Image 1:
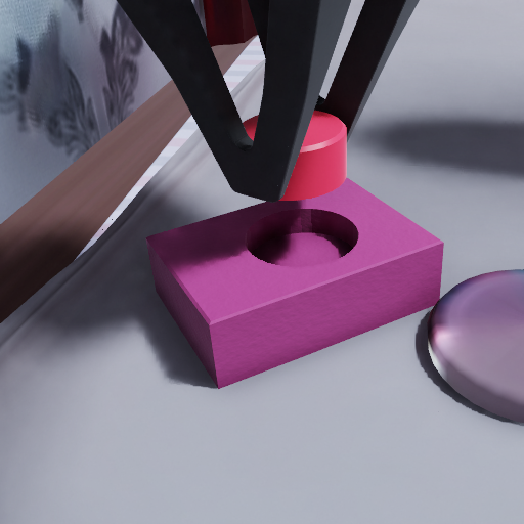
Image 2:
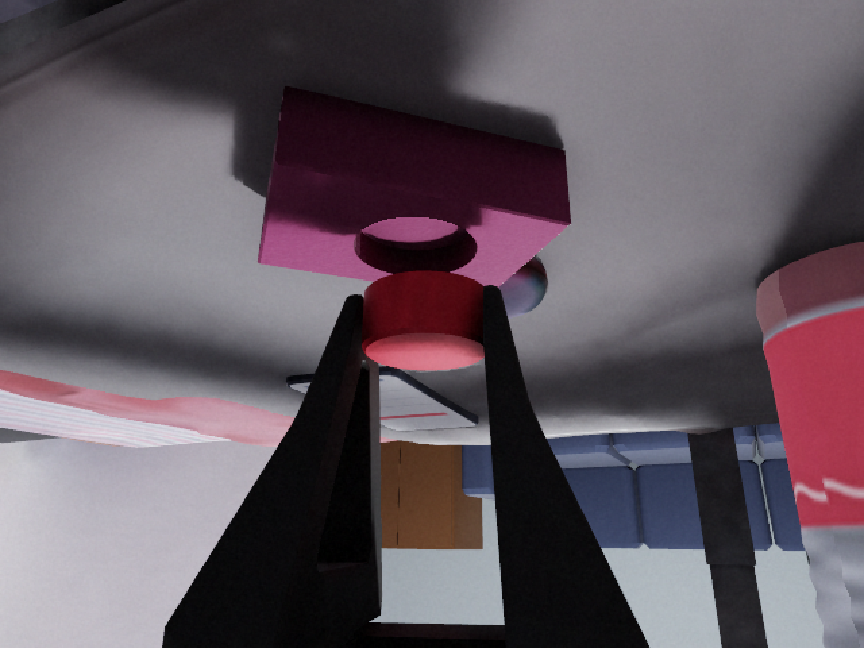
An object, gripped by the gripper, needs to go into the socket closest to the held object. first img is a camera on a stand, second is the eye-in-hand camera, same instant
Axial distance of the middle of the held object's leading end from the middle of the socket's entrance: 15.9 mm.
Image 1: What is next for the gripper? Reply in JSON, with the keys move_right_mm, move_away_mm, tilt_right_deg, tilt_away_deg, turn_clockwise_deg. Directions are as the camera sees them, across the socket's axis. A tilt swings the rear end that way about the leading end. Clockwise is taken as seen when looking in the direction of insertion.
{"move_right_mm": 1.7, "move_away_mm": -5.9, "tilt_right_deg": 0, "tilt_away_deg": 0, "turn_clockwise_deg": 0}
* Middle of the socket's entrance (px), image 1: [301, 235]
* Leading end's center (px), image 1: [291, 175]
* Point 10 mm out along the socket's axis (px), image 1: [299, 204]
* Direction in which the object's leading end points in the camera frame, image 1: [0.07, 0.84, 0.53]
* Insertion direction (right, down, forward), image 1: [0.08, 0.84, 0.54]
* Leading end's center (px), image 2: [426, 298]
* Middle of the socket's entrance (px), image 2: [415, 249]
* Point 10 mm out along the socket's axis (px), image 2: [414, 284]
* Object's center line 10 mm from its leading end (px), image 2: [426, 337]
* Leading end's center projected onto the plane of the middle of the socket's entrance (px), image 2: [427, 239]
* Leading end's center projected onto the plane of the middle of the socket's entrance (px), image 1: [294, 225]
